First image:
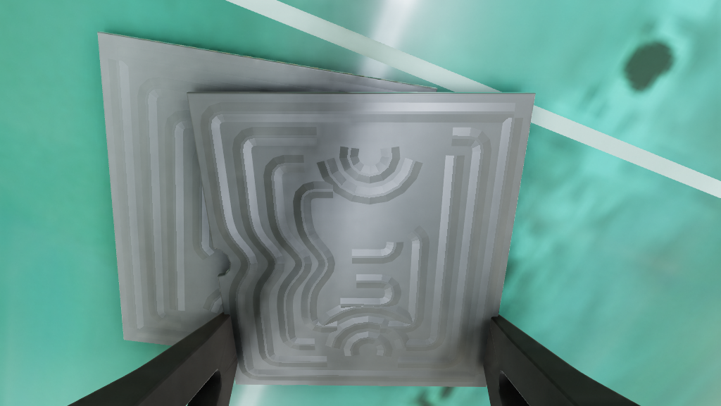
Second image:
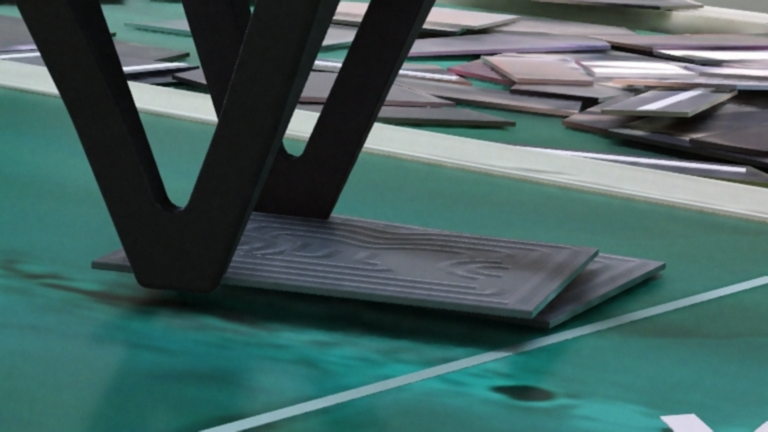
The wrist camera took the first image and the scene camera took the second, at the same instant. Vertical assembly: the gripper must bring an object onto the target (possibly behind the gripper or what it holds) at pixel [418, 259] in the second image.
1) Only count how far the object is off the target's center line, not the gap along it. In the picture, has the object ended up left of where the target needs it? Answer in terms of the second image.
Yes
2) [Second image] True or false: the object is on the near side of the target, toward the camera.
True
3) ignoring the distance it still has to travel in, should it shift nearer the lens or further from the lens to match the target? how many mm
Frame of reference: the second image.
further from the lens, 22.5 mm
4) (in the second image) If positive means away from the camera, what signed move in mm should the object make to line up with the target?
+22.5 mm
